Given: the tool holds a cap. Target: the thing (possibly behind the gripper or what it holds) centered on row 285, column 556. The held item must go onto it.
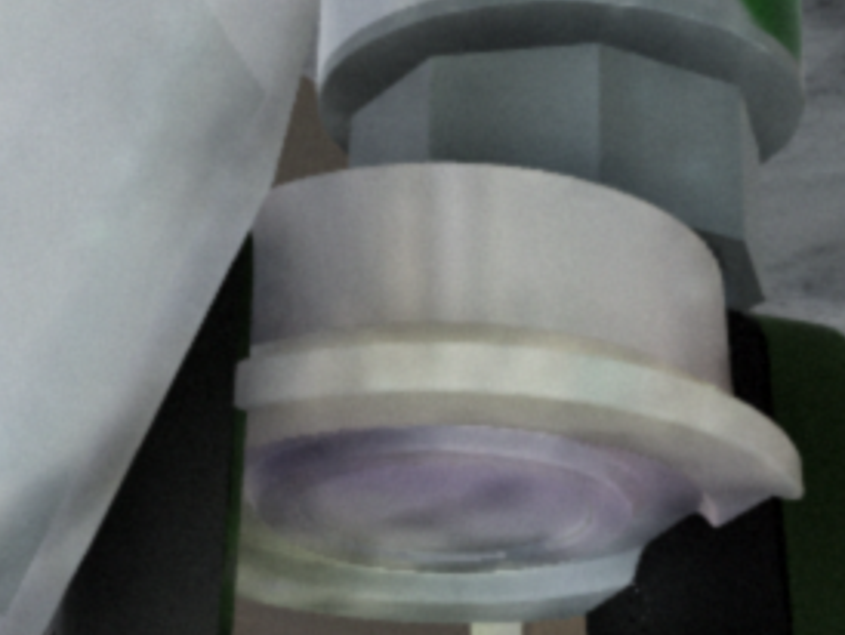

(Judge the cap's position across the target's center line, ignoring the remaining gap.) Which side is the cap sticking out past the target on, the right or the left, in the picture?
left

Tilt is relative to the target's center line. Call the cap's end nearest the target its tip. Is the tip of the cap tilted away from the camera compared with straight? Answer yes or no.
yes

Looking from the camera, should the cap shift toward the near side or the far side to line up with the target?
Far side
